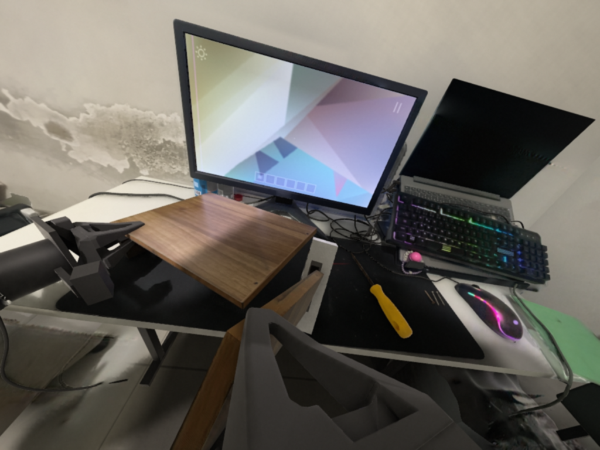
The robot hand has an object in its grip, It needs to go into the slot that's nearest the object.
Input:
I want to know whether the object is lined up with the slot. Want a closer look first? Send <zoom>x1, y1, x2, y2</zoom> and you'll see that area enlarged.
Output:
<zoom>190, 190, 450, 450</zoom>
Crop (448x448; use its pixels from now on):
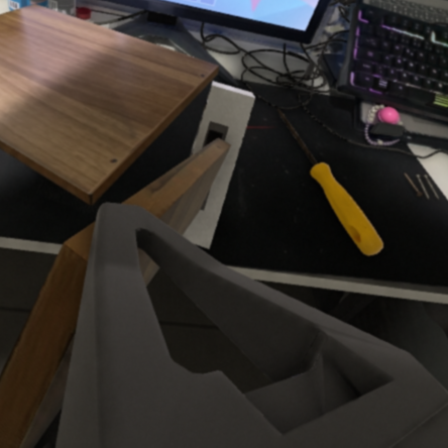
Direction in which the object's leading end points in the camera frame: [0.27, 0.10, 0.96]
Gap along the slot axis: 14.9 mm
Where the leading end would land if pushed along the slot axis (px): (208, 168)
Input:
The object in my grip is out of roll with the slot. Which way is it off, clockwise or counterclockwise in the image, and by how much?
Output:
Clockwise, by 9°.
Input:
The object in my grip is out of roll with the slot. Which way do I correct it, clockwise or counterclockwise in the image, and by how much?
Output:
Counterclockwise, by 9°.
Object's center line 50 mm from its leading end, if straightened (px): (205, 204)
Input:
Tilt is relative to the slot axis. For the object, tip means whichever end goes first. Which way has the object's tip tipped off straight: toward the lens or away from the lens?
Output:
Away from the lens, by 9°.
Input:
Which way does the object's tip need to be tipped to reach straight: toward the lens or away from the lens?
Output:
Toward the lens, by 9°.
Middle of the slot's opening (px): (206, 166)
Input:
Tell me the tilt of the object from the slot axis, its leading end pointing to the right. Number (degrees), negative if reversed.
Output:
11
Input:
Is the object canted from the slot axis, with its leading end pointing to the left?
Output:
No
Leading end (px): (208, 175)
